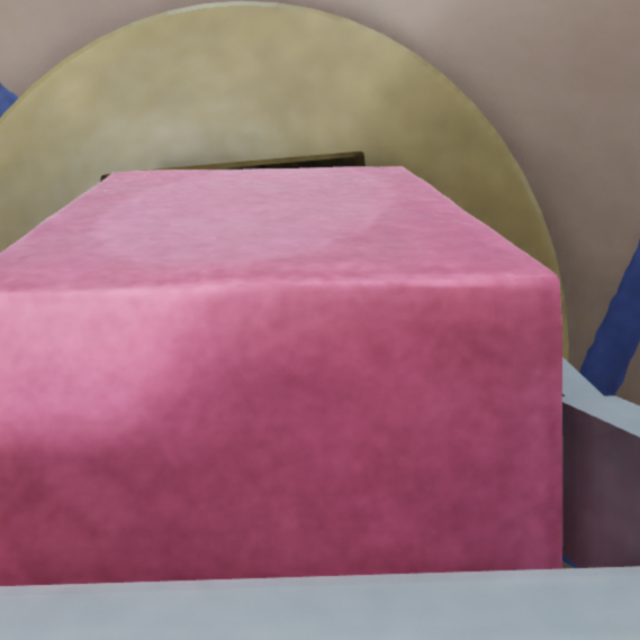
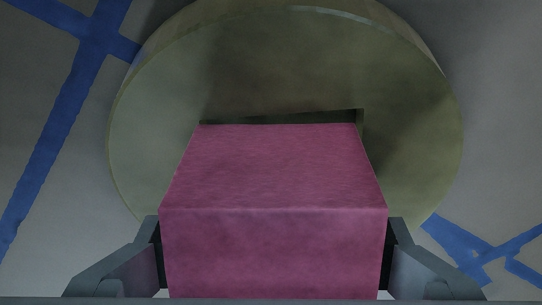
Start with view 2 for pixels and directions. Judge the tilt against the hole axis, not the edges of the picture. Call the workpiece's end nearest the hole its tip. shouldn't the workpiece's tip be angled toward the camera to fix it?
yes

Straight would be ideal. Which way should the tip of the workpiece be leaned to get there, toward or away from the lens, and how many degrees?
Toward the lens, 15°

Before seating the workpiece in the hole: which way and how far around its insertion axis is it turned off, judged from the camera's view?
clockwise 4°

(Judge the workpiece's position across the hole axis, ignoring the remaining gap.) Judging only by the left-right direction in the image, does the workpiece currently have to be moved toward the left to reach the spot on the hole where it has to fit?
No
